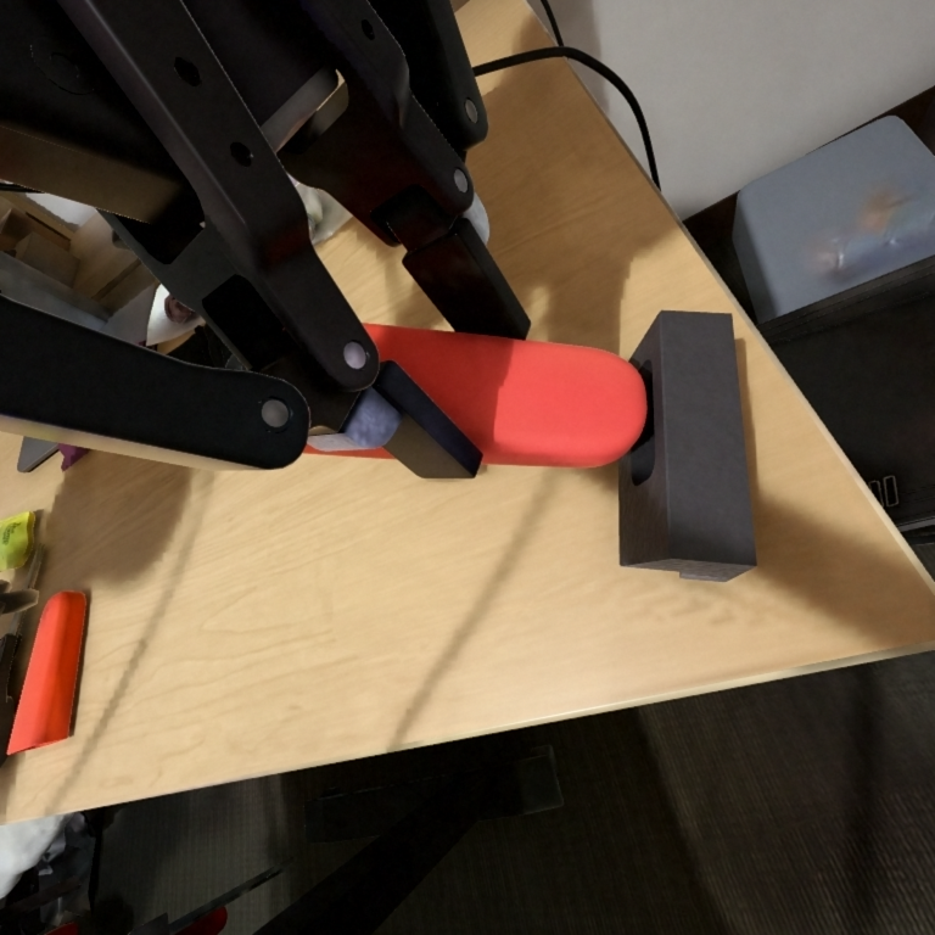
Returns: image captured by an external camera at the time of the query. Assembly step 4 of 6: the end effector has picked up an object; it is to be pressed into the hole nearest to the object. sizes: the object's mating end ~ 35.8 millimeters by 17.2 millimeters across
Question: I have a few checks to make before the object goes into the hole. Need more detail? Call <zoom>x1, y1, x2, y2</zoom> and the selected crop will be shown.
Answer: <zoom>310, 240, 700, 630</zoom>
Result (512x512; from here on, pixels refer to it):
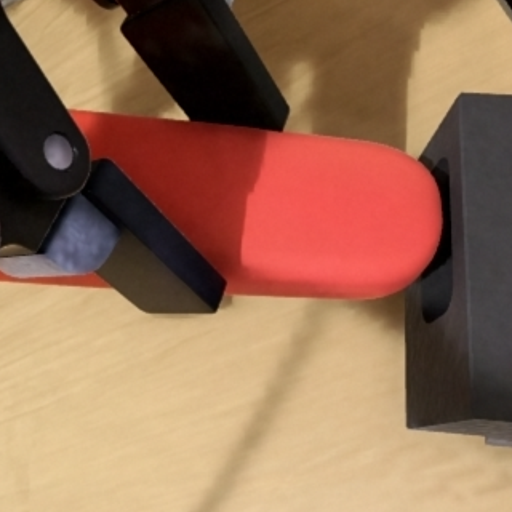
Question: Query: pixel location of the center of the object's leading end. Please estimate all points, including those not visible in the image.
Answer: [432, 225]
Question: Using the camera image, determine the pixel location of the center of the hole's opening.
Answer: [434, 241]
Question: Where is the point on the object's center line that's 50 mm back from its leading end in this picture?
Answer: [214, 208]
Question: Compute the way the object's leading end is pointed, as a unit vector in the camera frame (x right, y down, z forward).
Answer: [0.99, 0.09, -0.06]
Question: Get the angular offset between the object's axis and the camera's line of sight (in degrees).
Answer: 71.6 degrees
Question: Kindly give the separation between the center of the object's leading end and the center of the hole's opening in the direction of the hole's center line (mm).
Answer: 2.3 mm
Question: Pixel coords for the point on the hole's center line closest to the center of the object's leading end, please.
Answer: [424, 240]
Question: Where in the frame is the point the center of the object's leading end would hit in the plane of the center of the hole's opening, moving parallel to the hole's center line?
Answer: [442, 226]
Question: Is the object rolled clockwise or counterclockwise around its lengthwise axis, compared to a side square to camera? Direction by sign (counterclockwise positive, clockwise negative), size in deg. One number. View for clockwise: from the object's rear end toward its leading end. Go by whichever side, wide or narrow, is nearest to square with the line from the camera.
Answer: 30.2
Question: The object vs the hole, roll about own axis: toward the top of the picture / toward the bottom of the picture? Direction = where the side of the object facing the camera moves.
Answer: up
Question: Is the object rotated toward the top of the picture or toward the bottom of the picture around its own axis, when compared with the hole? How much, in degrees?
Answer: up, 4.7 degrees
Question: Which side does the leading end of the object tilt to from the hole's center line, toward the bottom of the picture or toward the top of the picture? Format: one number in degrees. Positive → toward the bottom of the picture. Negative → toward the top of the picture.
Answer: 0.7
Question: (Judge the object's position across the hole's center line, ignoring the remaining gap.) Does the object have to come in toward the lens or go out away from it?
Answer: out
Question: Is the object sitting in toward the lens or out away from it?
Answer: in
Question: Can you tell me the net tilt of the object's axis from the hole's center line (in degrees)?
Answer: 0.7 degrees
